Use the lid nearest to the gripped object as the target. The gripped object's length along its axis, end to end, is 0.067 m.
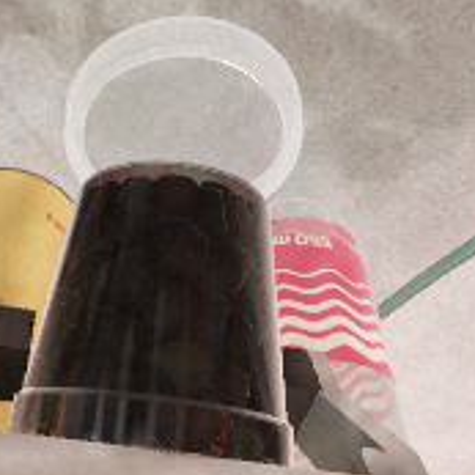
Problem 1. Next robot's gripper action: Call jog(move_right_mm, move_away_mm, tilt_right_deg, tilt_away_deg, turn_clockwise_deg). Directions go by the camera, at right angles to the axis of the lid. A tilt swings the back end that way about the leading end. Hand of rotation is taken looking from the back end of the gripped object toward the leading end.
jog(2.7, -0.3, 5, -21, 0)
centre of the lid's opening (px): (181, 147)
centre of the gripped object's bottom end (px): (171, 204)
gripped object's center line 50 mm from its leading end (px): (153, 393)
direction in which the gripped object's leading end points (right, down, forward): [0.12, -0.93, 0.35]
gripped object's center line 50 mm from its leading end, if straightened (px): (170, 368)
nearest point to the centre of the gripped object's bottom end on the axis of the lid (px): (181, 203)
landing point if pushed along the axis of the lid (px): (171, 148)
